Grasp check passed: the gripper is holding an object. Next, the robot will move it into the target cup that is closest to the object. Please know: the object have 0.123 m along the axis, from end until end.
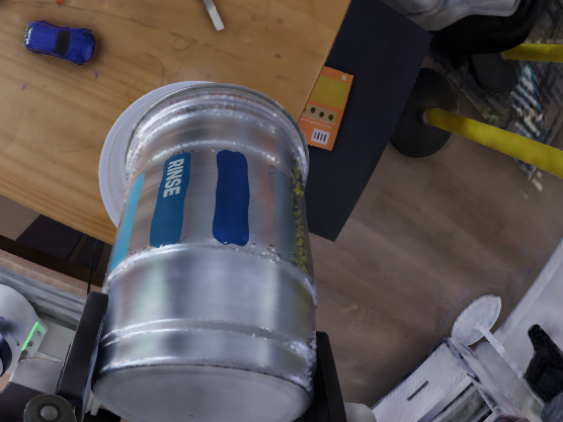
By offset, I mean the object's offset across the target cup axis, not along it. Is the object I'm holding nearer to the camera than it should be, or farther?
It's nearer than it should be.
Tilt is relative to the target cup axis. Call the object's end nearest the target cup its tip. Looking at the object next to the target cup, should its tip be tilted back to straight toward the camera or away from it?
Its tip should be tilted back away from the camera.
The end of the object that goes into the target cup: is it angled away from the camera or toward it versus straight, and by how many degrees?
Toward the camera, 18.4°
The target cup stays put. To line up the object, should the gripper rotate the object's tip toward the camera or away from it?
Rotate the tip 18.4° away from the camera.
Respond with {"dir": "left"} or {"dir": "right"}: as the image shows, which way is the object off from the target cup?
{"dir": "right"}
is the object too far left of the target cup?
no
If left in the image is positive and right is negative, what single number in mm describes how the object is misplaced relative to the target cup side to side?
-12 mm
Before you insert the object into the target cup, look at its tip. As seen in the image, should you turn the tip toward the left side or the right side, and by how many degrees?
The left side, 4.5 degrees
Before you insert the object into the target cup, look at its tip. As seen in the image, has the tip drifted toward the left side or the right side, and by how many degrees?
The right side, 4.5 degrees
